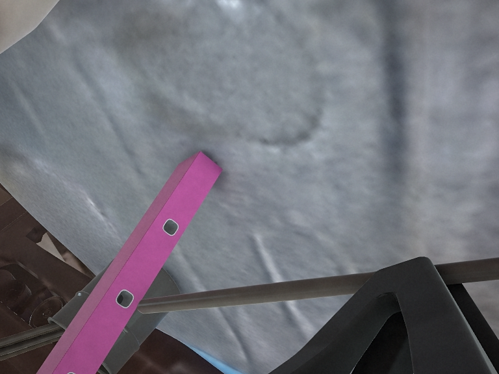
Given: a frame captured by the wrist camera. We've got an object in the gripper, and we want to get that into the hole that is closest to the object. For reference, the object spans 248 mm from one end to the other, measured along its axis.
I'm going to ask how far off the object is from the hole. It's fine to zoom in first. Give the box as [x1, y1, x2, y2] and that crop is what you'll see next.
[80, 260, 180, 360]
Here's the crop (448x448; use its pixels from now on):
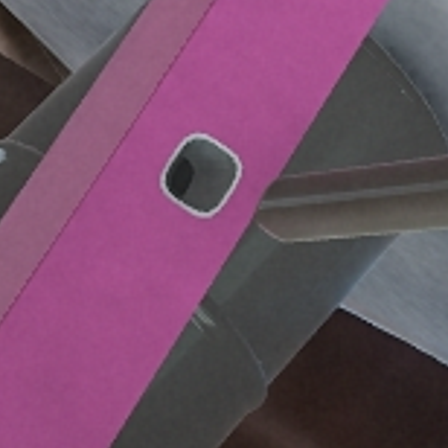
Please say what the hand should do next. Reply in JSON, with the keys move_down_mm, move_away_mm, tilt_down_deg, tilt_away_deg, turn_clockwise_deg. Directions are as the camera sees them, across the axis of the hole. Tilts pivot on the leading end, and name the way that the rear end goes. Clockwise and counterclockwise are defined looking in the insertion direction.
{"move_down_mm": -4.1, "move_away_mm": 2.4, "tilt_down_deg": 2, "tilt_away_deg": -8, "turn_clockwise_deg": 0}
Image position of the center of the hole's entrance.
(201, 174)
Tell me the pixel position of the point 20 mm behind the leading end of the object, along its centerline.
(379, 199)
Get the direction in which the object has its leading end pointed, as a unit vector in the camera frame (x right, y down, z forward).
[-0.63, 0.22, 0.75]
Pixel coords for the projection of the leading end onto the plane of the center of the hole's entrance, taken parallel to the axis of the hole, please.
(180, 212)
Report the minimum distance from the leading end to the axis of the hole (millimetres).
5
